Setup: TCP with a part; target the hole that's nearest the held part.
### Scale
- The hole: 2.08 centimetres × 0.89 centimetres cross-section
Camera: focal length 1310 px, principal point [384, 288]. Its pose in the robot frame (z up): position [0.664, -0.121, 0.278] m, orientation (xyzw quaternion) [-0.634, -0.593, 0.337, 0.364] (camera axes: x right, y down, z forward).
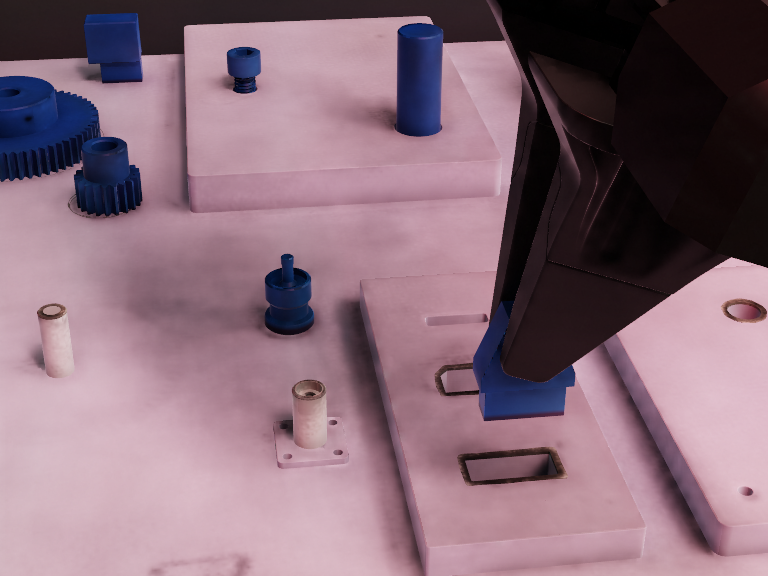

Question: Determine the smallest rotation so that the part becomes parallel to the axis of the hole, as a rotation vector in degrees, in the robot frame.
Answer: [0, 0, 0]

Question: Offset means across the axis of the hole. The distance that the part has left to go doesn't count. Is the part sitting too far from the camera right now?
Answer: No

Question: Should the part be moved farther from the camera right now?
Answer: Yes

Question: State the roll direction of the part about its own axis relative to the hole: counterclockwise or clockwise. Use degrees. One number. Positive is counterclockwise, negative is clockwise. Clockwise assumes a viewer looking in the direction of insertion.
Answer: -1

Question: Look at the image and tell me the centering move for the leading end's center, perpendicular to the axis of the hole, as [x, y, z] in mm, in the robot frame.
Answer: [-1.8, -1.0, 0.0]

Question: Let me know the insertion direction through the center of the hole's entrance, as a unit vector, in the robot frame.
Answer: [0.00, 0.00, -1.00]

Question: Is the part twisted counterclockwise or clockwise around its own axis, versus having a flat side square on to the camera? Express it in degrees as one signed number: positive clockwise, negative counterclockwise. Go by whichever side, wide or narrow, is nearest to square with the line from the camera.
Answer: -15

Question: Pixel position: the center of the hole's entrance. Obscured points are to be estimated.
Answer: [511, 466]

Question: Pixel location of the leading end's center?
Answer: [521, 410]

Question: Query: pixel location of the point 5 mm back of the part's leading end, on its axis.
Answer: [522, 391]

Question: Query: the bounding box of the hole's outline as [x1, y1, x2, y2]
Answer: [463, 451, 559, 481]

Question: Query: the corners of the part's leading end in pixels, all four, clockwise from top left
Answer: [478, 404], [557, 398], [564, 415], [483, 421]

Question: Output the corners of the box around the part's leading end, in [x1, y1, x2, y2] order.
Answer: [478, 398, 564, 421]

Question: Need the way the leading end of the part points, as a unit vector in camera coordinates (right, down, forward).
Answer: [0.00, 0.86, 0.50]

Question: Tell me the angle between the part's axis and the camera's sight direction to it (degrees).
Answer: 55

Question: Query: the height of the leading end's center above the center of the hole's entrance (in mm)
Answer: 17.4

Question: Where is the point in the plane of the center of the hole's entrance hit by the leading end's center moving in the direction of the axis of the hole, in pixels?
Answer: [516, 470]

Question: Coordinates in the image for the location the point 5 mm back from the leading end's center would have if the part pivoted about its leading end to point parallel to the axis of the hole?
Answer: [522, 391]
